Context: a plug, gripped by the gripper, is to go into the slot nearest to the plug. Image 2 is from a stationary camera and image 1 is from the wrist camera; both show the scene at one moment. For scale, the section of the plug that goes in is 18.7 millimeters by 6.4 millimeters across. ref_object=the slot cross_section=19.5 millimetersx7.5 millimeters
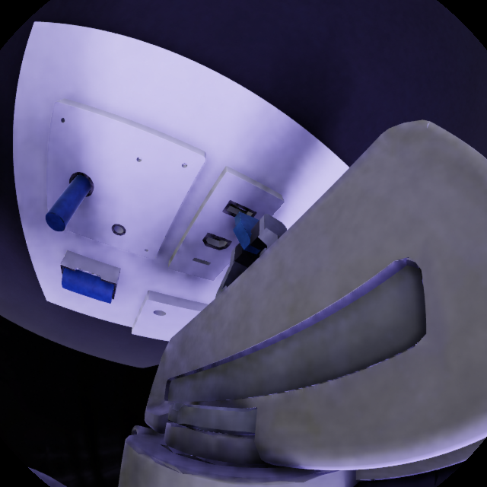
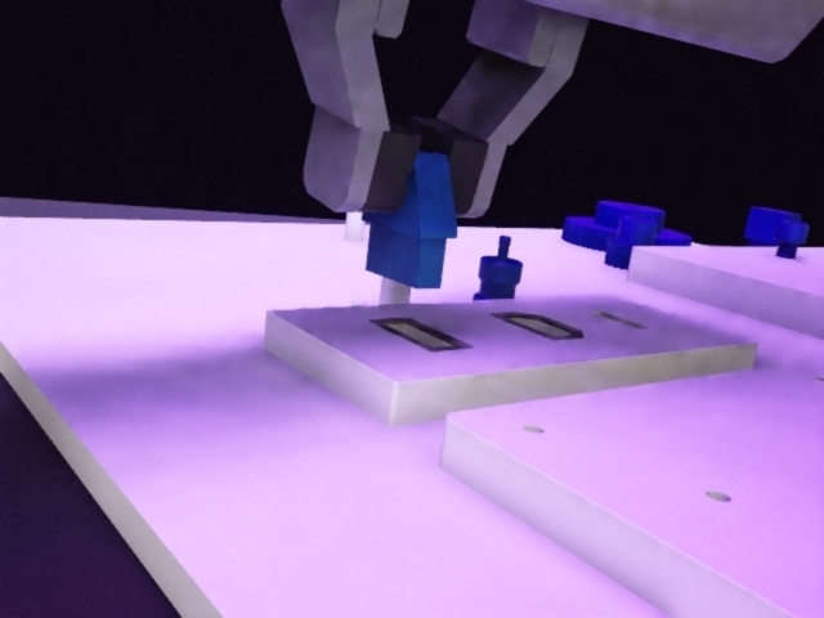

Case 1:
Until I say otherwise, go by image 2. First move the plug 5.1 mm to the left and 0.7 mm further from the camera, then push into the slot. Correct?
Not yet. That move goes the wrong way. Move the plug 5.1 mm to the right and 0.7 mm further from the camera. Then slide it straight in.
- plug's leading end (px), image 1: [248, 219]
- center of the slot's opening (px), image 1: [239, 212]
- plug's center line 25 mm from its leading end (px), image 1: [253, 245]
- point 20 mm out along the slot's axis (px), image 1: [242, 230]
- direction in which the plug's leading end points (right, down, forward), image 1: [-0.12, -0.73, 0.67]
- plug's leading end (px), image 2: [402, 278]
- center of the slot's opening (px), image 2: [419, 333]
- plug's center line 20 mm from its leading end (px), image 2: [412, 184]
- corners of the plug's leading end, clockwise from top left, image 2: [365, 269], [388, 269], [440, 288], [416, 289]
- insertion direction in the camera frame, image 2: [-0.12, 0.97, 0.23]
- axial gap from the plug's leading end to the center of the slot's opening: 11.6 mm
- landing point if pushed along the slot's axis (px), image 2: [395, 331]
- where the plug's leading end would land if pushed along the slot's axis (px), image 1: [246, 209]
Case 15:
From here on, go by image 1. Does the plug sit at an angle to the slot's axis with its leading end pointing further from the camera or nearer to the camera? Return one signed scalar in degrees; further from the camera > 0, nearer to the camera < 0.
-1
